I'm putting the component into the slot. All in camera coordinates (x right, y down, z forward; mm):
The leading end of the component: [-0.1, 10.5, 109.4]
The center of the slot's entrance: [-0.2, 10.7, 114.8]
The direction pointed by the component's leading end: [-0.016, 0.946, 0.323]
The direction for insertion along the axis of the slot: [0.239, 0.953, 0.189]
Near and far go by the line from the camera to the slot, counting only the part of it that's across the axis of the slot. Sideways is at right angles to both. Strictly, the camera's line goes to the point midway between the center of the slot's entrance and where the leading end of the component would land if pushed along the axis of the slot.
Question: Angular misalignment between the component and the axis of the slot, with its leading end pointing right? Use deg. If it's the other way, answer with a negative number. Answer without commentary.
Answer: -14
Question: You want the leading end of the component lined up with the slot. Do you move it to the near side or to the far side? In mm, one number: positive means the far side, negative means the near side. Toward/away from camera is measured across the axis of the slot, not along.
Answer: 5
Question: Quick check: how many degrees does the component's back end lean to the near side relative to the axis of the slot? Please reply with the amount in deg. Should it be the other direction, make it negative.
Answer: 9
